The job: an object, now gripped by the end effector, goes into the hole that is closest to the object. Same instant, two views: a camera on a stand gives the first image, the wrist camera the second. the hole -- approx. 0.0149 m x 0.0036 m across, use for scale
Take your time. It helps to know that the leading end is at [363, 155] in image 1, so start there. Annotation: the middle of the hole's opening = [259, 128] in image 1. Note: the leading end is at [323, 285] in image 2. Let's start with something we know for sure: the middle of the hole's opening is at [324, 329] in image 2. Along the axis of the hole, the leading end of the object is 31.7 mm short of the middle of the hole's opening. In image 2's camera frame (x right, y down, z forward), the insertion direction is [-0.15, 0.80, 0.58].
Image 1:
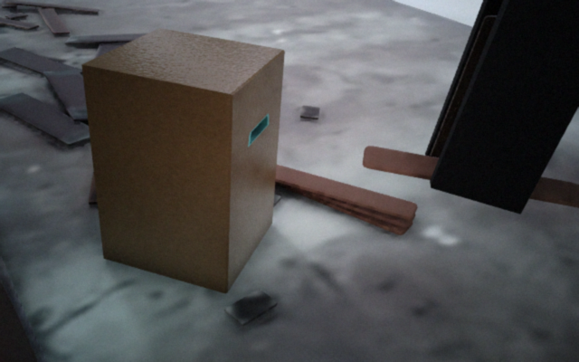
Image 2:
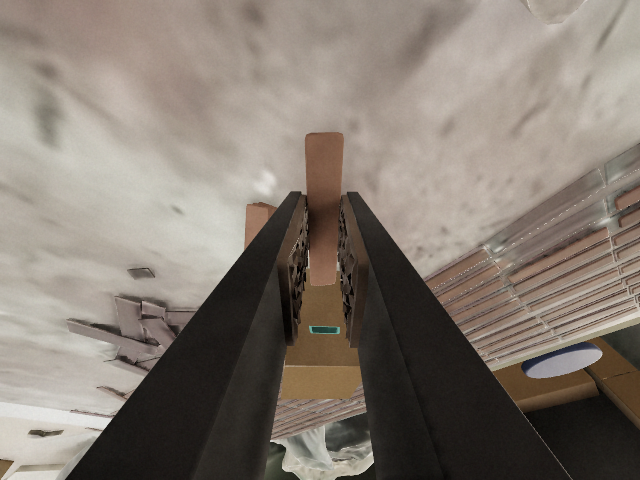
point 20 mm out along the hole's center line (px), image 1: [322, 142]
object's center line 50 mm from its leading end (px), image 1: [531, 186]
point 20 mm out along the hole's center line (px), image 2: [331, 308]
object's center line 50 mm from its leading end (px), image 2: [324, 182]
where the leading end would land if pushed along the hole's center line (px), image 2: [314, 322]
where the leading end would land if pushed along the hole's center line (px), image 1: [265, 133]
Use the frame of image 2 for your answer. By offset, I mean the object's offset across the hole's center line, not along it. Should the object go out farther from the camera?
No
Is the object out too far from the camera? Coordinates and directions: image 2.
Yes
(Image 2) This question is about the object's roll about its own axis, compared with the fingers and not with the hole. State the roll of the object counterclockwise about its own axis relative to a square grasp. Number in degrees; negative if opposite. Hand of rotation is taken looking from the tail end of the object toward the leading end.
9
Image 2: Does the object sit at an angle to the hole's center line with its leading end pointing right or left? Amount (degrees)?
right, 9°
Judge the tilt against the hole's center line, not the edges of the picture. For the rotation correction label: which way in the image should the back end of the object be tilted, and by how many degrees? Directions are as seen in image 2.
Right, 9°
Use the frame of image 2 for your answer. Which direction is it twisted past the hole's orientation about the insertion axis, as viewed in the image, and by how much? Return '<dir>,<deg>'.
counterclockwise,4
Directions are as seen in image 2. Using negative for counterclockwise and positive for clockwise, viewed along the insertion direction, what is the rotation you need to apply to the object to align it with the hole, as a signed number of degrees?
+4°
